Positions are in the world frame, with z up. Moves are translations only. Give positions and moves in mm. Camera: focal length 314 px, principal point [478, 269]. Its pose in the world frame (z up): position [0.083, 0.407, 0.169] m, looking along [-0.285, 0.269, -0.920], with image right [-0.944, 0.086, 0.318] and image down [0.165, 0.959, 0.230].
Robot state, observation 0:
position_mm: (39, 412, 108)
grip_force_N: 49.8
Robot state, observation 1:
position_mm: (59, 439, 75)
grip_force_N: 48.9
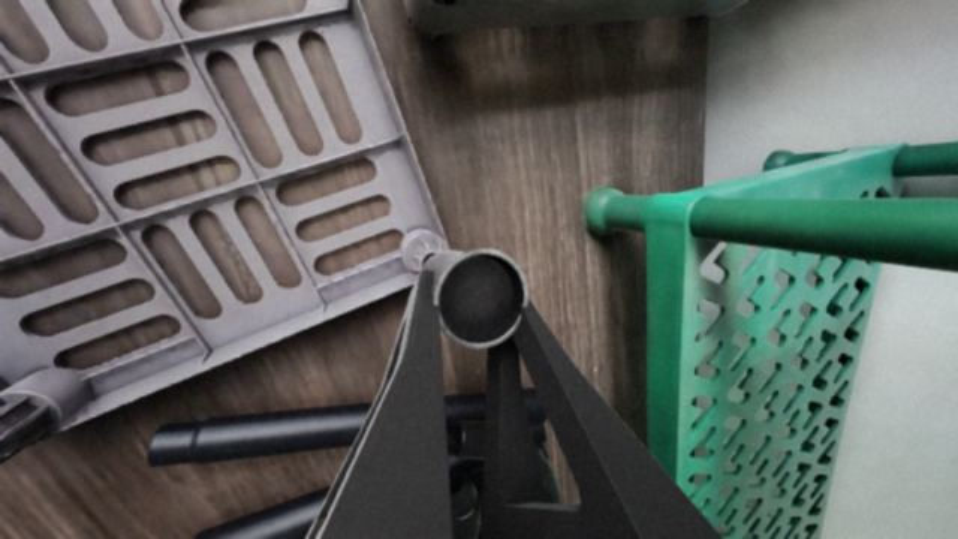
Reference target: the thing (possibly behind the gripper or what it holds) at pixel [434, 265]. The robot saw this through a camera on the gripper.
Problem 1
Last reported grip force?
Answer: 48.9 N
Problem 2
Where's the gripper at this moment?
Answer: (59, 439, 75)
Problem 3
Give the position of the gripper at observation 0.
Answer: (39, 412, 108)
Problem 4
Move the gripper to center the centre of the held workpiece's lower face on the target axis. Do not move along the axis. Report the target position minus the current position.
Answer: (0, 0, 0)
